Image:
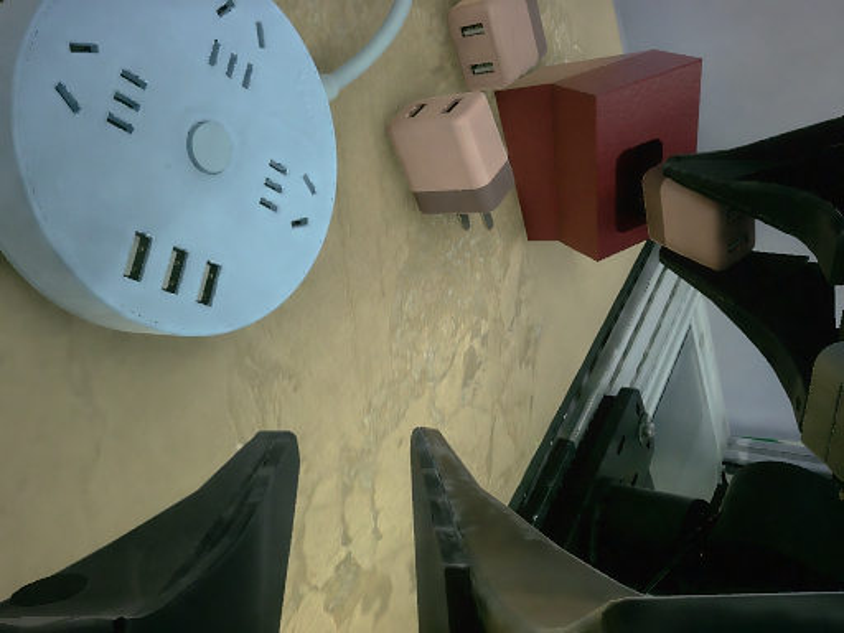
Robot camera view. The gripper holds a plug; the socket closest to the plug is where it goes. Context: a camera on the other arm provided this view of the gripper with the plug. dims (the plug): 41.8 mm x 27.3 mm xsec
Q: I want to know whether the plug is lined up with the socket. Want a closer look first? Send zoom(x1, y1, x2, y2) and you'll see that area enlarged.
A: zoom(590, 80, 790, 280)
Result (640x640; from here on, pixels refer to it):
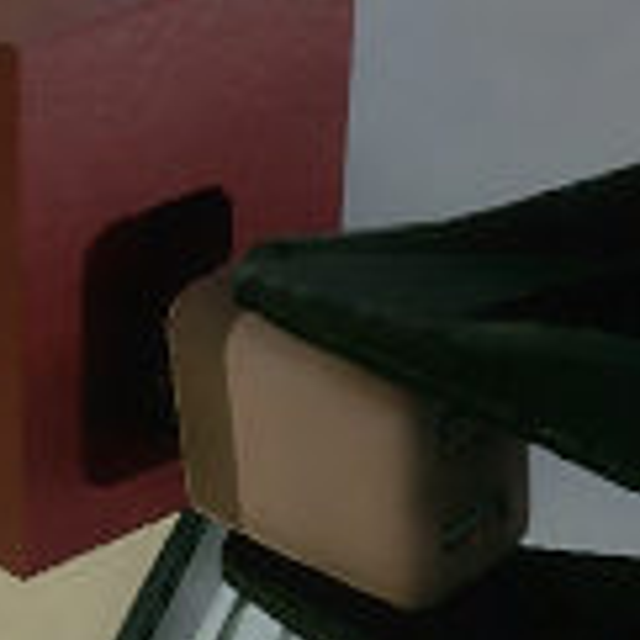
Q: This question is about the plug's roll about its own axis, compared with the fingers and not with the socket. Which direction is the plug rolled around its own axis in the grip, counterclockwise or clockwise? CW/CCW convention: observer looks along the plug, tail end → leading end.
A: counterclockwise
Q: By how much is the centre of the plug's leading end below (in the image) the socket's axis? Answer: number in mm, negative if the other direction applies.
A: 0
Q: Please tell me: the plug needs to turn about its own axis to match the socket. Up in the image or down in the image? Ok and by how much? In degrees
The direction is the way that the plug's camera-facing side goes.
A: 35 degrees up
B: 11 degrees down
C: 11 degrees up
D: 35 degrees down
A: C
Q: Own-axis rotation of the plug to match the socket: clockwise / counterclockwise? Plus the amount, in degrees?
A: 11 degrees clockwise
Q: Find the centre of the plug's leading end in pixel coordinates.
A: (161, 340)
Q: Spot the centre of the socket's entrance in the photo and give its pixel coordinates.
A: (156, 340)
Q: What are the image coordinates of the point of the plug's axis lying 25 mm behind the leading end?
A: (278, 390)
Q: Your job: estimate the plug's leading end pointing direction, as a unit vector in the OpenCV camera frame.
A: [-0.49, -0.44, 0.76]
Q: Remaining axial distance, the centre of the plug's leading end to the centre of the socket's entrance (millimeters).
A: 1 mm
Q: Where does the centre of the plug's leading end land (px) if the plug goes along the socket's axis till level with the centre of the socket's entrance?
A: (156, 338)
